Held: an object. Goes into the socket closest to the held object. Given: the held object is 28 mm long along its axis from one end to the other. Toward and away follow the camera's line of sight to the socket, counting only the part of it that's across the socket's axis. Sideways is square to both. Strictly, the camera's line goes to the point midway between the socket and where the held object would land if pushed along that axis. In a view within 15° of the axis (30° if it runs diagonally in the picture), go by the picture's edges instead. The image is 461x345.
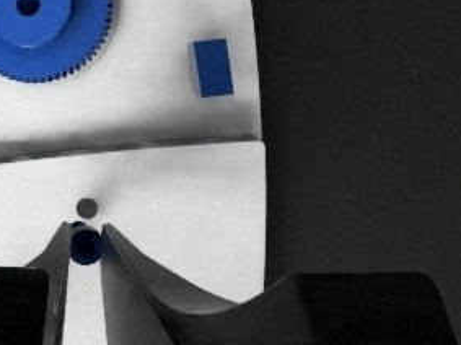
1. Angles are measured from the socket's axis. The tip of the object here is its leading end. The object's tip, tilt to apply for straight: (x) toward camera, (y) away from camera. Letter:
x
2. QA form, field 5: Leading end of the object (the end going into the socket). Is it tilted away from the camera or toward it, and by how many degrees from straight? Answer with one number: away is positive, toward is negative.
11°
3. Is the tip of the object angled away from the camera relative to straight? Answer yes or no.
yes
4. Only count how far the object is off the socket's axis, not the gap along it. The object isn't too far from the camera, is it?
Yes, it is.
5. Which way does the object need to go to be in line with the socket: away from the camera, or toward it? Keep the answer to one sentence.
It needs to go toward the camera.
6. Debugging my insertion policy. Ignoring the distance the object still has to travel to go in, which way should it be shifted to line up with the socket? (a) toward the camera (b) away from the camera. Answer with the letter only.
a
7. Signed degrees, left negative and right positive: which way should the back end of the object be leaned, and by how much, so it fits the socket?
-10°
